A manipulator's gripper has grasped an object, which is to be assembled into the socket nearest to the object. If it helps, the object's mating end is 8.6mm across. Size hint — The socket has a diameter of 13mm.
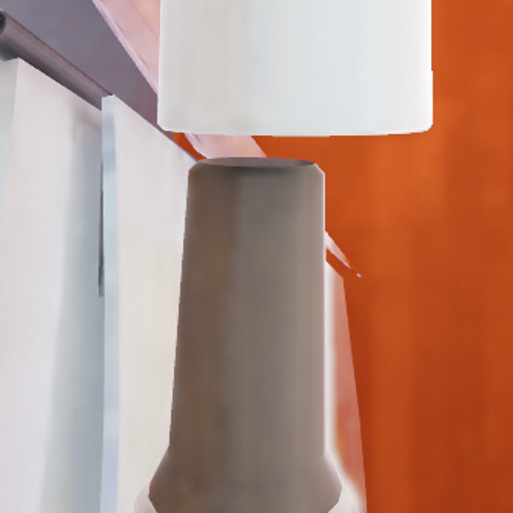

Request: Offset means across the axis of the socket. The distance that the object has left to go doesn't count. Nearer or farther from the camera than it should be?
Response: farther
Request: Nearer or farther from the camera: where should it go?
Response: nearer
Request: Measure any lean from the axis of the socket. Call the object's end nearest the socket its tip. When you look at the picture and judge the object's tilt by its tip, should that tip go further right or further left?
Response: The tip should go further left.
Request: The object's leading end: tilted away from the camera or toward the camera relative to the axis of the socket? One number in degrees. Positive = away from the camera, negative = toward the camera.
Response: 0
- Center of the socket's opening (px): (295, 126)
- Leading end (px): (257, 161)
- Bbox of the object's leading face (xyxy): [188, 156, 325, 168]
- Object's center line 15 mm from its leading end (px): (248, 419)
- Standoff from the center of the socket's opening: 2.3 mm
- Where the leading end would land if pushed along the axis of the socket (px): (257, 123)
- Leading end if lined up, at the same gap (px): (295, 168)
